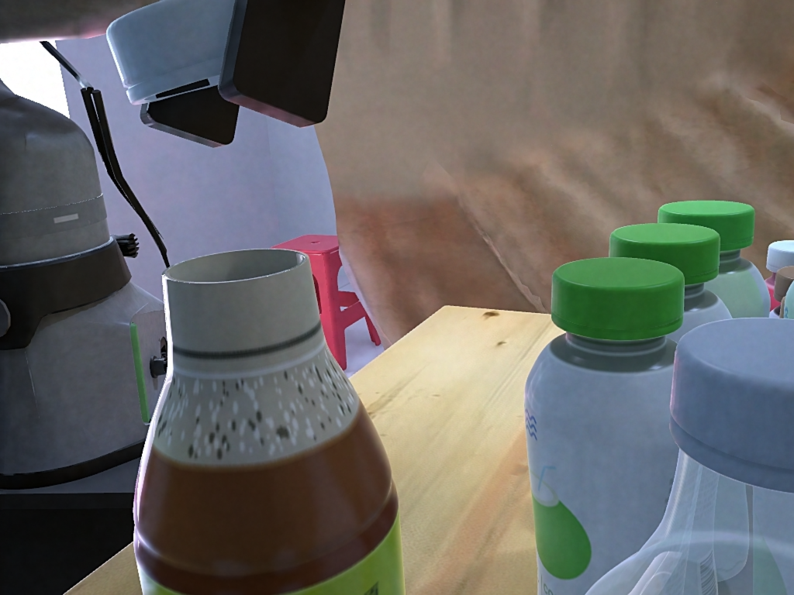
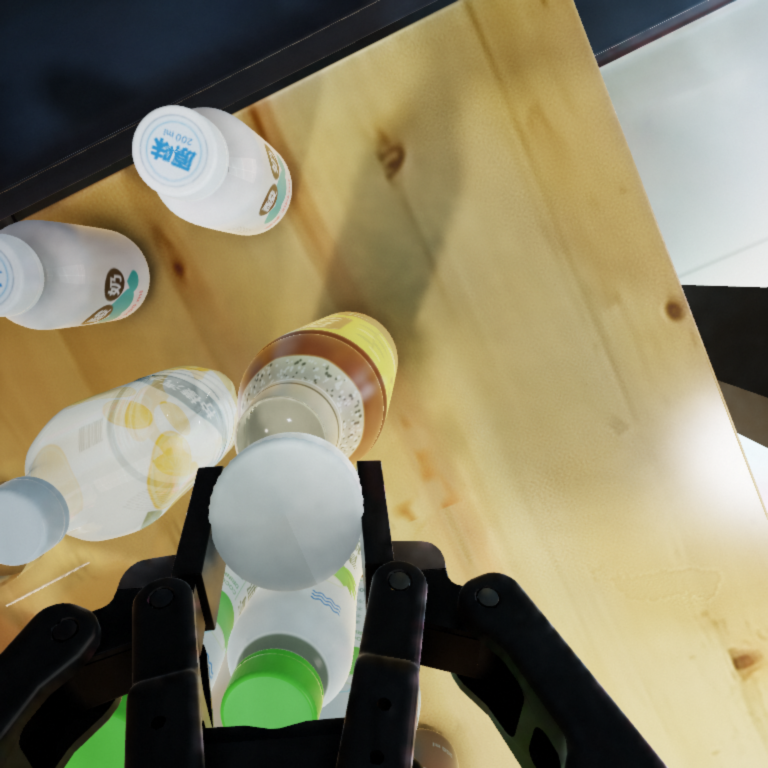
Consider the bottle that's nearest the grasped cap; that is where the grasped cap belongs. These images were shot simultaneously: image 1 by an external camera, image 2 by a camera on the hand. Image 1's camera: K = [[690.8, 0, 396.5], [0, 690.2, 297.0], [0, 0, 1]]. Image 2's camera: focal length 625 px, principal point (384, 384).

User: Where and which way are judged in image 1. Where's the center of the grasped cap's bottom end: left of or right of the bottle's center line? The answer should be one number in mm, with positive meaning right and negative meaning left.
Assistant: +1.2

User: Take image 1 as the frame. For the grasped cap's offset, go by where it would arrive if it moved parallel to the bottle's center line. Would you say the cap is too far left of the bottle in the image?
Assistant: No

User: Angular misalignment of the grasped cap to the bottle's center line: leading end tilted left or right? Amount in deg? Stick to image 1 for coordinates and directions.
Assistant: right, 12°

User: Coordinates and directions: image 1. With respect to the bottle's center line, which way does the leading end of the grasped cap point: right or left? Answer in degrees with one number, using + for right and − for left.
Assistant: +12

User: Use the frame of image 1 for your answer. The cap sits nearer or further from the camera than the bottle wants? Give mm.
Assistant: Further, 13.2 mm.

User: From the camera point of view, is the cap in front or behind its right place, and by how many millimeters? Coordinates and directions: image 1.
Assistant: Behind, 13.2 mm

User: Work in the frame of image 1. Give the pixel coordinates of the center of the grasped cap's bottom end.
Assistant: (218, 80)

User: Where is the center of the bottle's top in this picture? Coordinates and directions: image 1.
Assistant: (237, 264)

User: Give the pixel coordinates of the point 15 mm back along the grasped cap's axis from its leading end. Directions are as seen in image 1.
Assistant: (194, 11)

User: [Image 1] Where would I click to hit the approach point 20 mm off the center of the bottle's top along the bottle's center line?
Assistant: (224, 173)

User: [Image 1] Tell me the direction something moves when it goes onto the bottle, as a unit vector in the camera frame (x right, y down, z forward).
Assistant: [0.06, 0.96, 0.28]

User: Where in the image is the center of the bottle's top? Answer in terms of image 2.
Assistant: (281, 441)

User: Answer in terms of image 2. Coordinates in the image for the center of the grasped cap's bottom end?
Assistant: (292, 503)

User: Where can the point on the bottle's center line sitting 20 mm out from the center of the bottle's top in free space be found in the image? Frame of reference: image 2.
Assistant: (267, 458)

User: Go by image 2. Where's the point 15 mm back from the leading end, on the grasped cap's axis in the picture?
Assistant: (286, 514)

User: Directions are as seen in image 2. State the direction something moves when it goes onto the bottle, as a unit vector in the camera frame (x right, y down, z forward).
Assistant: [0.06, -0.17, 0.98]

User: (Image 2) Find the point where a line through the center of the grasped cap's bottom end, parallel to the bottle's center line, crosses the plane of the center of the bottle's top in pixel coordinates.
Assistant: (316, 461)

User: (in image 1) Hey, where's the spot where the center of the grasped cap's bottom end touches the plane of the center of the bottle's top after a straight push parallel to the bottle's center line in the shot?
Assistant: (240, 252)
